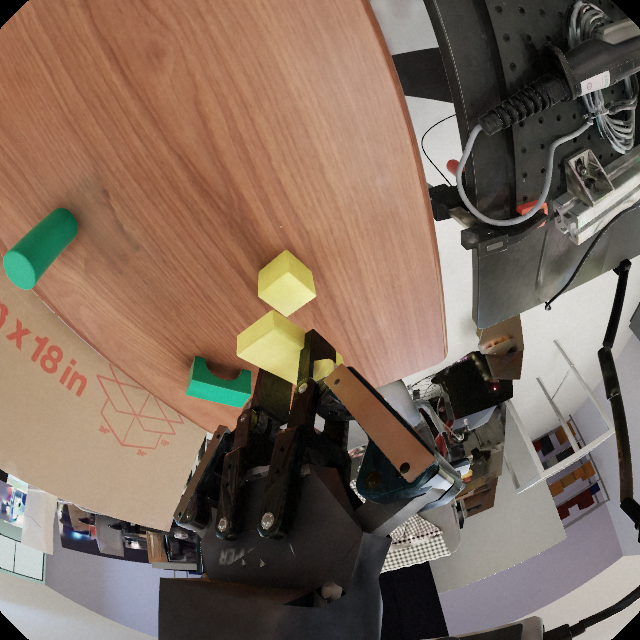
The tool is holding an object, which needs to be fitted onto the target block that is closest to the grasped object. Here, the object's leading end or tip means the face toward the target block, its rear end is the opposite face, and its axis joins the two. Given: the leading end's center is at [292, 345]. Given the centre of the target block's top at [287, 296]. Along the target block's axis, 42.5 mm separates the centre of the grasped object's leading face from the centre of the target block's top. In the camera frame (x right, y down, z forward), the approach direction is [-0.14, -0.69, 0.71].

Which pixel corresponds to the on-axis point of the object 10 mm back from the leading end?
[293, 360]
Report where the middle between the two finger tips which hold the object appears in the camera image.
[298, 354]
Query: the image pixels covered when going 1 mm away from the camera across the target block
1.1
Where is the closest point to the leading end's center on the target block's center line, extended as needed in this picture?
[291, 343]
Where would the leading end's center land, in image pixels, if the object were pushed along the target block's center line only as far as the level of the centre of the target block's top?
[287, 299]
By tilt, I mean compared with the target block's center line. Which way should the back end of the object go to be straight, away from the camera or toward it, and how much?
Toward the camera, 4 degrees.
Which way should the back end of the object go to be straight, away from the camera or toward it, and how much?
Toward the camera, 4 degrees.
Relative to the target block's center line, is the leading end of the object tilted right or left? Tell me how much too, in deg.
0 degrees
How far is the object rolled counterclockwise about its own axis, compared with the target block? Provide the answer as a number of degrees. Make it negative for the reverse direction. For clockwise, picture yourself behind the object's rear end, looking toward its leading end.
1
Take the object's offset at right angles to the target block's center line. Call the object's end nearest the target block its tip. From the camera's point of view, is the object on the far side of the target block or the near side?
The far side
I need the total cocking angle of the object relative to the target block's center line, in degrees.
4 degrees
